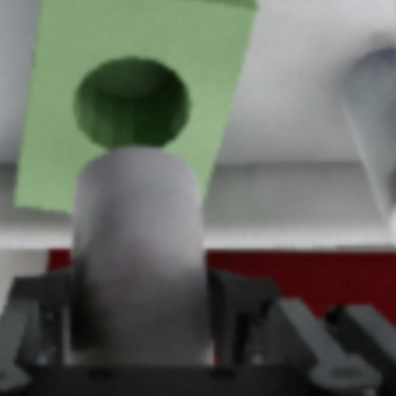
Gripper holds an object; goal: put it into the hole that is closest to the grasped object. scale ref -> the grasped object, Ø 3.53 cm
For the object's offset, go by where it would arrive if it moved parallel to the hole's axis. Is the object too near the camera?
No

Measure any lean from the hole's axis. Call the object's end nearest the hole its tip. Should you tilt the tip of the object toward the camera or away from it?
away

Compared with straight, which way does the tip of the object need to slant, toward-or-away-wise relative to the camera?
Away from the camera
